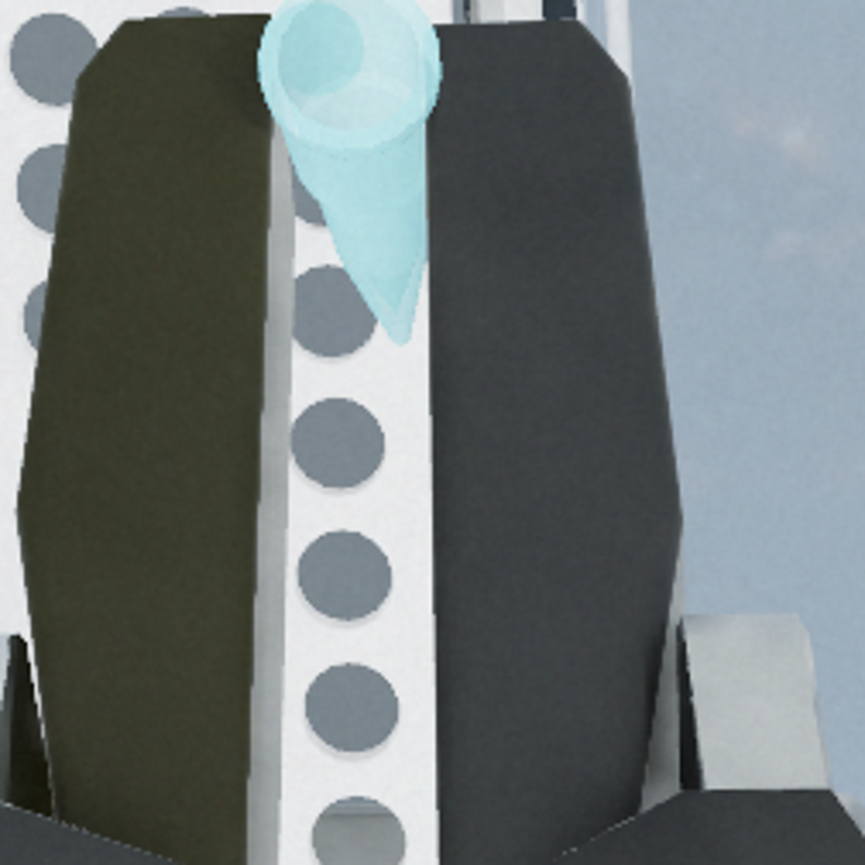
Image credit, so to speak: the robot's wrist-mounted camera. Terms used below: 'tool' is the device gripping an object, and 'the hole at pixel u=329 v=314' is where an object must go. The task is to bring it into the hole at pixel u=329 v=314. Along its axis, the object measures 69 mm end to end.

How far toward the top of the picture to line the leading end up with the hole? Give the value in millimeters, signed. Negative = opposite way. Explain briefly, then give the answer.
Leading end at [400, 335], hole at [329, 314]
Gap along the axis ≈ 13.4 mm
Pushed straight in, it lands at [403, 296]
Its miss has a component of 18.9 px toward the top of the picture
Scale that way ≈ 12.62 px/mm
Offset = 18.9 / 12.62 = 1.5 mm
=> -1.5

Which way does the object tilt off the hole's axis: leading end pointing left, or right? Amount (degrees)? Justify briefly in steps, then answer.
Leading end at [400, 335]
50 mm back along its center line: [367, 155]
If it were straight, that would be at [382, 536]
The difference has a component of 17.1 px left
At about 17.55 px/mm, that's 17.1 / 17.55 = 1.0 mm
Its tail end leans asin(1.0 / 50) = 1° that way, so its leading end points right
=> 1 deg right

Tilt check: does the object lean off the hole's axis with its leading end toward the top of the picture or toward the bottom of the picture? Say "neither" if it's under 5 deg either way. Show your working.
Leading end at [400, 335]
50 mm back along its center line: [367, 155]
If it were straight, that would be at [382, 536]
The difference has a component of 363.1 px toward the top of the picture
At about 17.58 px/mm, that's 363.1 / 17.58 = 20.7 mm
Its tail end leans asin(20.7 / 50) = 24° that way, so its leading end points toward the bottom of the picture
=> Down

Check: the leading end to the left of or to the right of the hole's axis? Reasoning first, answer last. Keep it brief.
Leading end at [400, 335], hole at [329, 314]
Gap along the axis ≈ 13.4 mm
Pushed straight in, it lands at [403, 296]
Its miss has a component of 74.1 px right
Scale that way ≈ 12.59 px/mm
Offset = 74.1 / 12.59 = 5.9 mm
=> Right

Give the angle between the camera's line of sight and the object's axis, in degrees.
12

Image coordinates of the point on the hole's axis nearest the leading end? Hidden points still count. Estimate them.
[321, 353]

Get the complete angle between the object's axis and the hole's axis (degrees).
24
